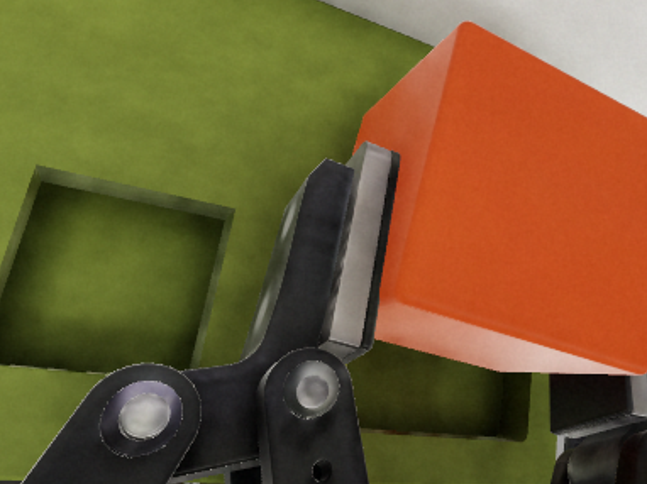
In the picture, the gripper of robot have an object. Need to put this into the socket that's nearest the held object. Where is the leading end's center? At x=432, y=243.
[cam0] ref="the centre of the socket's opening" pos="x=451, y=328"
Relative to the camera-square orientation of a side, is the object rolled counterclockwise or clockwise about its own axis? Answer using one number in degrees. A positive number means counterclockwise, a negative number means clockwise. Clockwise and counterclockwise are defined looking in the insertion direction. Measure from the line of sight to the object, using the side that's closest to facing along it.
-36

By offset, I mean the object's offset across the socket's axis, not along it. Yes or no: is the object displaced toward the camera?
Yes

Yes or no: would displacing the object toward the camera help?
No

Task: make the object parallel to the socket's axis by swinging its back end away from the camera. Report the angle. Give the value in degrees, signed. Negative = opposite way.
1

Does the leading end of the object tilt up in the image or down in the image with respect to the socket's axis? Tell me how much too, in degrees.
Down, 1°

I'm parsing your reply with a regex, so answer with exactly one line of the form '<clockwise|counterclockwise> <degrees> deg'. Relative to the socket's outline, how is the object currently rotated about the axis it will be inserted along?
clockwise 6 deg
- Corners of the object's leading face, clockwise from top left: x=362, y=112, x=532, y=185, x=500, y=372, x=301, y=321
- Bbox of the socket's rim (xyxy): [336, 207, 539, 442]
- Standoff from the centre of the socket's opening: 9 mm
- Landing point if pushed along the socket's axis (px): x=416, y=249
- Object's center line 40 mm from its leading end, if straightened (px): x=531, y=210
